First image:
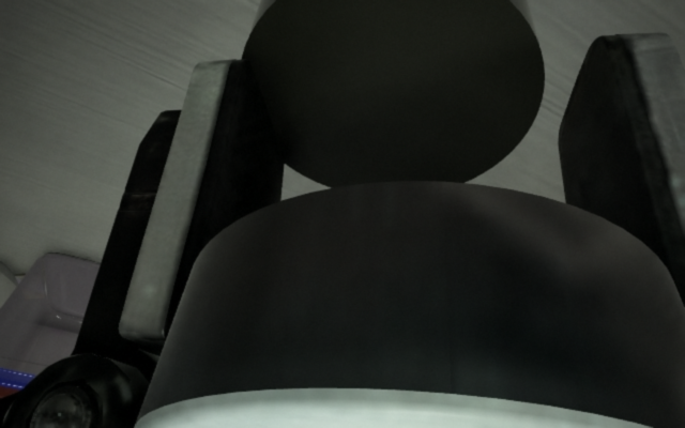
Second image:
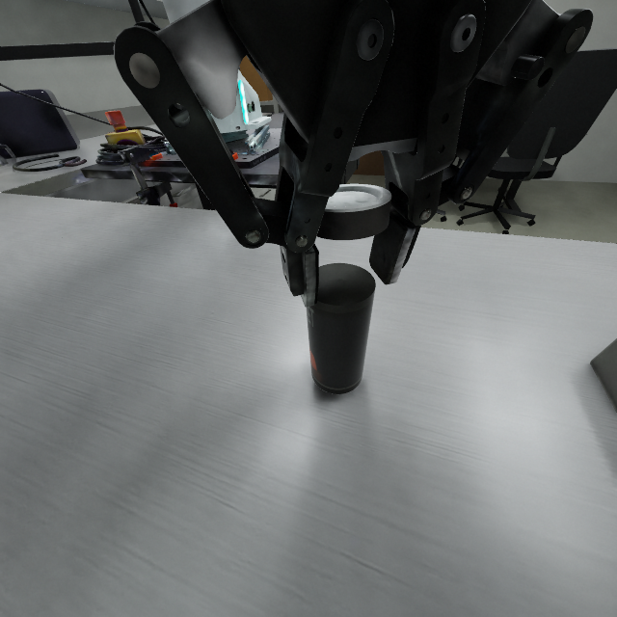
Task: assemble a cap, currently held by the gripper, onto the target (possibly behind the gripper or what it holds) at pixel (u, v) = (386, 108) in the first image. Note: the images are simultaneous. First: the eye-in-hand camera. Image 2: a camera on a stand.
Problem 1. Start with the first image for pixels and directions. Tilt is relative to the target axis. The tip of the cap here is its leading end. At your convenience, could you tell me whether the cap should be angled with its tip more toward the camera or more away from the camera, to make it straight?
Toward
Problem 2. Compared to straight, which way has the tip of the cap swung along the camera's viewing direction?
Away from the camera
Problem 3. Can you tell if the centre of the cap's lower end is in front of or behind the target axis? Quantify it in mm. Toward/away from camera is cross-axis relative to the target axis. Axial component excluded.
3.1 mm in front
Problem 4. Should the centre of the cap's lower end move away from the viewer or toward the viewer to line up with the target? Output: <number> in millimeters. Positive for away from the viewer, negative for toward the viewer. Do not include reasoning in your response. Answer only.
3.1
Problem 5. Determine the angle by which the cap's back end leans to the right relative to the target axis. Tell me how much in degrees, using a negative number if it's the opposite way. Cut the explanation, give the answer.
-0.6
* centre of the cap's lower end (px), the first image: (414, 333)
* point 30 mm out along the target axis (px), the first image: (376, 313)
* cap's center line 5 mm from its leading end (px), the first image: (413, 389)
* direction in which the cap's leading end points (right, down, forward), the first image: [0.10, -0.78, 0.62]
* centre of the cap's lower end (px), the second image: (345, 222)
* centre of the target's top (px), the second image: (339, 282)
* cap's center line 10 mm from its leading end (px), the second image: (346, 201)
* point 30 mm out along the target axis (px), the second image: (341, 232)
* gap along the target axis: 33.1 mm
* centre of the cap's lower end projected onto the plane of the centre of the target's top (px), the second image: (343, 277)
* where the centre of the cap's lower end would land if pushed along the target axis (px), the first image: (413, 90)
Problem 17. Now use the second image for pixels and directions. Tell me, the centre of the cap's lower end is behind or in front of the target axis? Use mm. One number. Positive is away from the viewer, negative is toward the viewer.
4.2
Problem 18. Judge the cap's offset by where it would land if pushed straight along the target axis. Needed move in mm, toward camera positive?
4.2 mm
